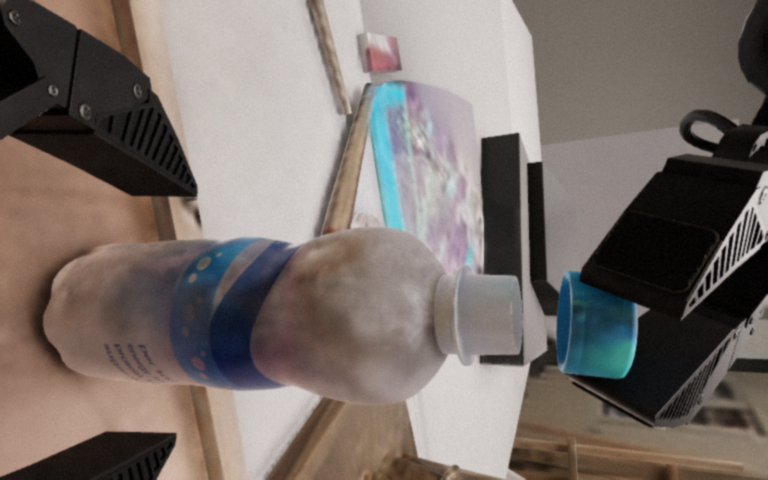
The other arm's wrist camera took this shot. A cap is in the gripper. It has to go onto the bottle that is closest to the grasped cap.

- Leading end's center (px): x=563, y=320
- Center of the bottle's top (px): x=516, y=314
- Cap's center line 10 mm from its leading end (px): x=598, y=324
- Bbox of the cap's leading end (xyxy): [556, 270, 572, 372]
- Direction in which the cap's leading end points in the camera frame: [-0.97, -0.07, 0.24]
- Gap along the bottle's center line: 13.8 mm
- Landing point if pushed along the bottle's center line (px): x=517, y=320
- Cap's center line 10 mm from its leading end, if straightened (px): x=599, y=321
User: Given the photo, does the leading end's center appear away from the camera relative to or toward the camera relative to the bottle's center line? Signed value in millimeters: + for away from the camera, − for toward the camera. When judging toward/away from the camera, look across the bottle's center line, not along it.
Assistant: 0.8
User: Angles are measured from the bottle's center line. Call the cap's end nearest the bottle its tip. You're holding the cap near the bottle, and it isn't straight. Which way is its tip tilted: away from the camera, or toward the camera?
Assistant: toward
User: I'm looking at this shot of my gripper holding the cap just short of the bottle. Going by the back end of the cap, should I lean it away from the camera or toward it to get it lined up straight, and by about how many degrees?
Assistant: Toward the camera, 11°
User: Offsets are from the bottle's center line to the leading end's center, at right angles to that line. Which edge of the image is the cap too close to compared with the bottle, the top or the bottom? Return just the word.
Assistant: bottom
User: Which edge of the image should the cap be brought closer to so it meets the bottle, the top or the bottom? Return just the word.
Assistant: top
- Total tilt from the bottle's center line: 12°
